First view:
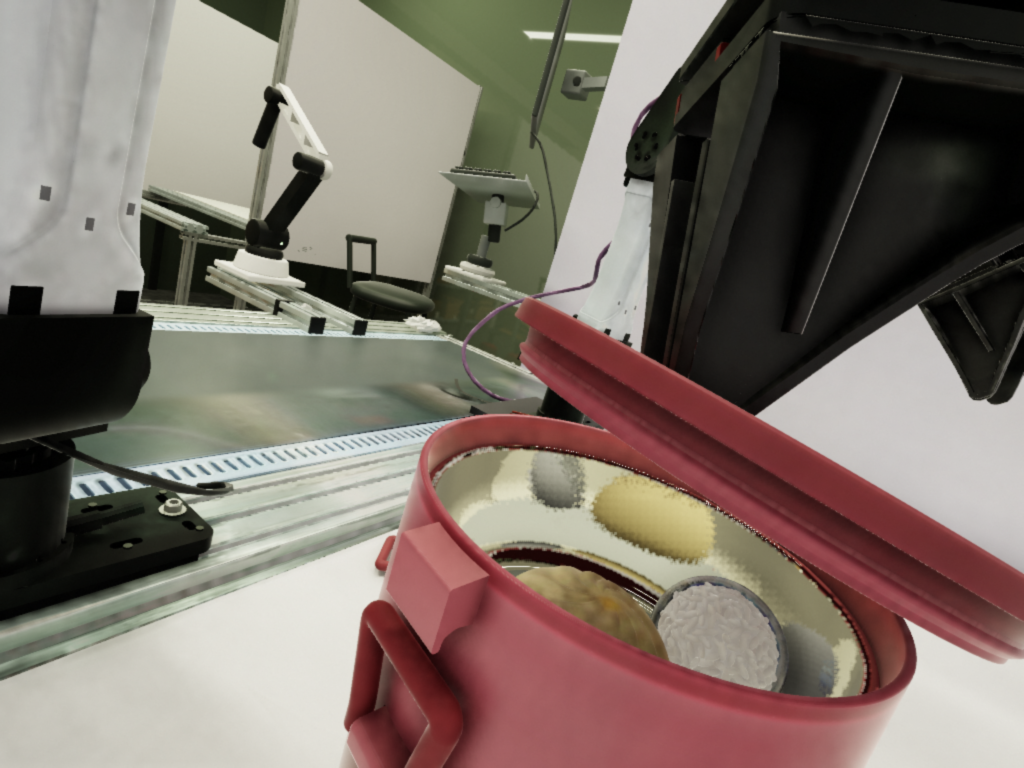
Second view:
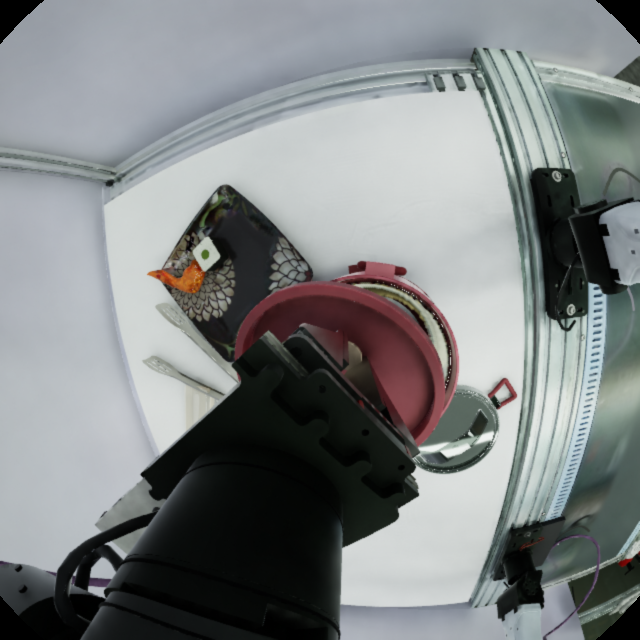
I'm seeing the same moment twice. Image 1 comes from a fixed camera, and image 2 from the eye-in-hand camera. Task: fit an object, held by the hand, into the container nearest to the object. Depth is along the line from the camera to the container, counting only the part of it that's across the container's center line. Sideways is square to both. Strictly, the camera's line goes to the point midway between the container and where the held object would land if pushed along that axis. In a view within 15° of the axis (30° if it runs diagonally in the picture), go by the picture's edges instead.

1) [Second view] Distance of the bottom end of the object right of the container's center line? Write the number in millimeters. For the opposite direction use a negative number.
-16
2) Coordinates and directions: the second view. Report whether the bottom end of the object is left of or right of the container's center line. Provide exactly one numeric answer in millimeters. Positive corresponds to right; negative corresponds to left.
-16
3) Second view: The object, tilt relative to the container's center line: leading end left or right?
right
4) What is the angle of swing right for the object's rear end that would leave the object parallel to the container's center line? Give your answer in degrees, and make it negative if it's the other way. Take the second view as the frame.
+2
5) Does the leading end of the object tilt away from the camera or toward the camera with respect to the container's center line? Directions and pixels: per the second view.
toward
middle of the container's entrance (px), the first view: (648, 507)
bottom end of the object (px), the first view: (721, 477)
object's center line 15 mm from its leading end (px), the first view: (750, 432)
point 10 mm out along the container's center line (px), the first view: (659, 478)
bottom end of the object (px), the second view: (336, 379)
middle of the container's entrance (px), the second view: (363, 372)
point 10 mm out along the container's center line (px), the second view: (361, 377)
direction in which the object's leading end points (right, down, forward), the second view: [0.34, -0.40, 0.85]
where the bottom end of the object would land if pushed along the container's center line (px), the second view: (341, 369)
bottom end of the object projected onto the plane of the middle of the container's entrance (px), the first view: (695, 537)
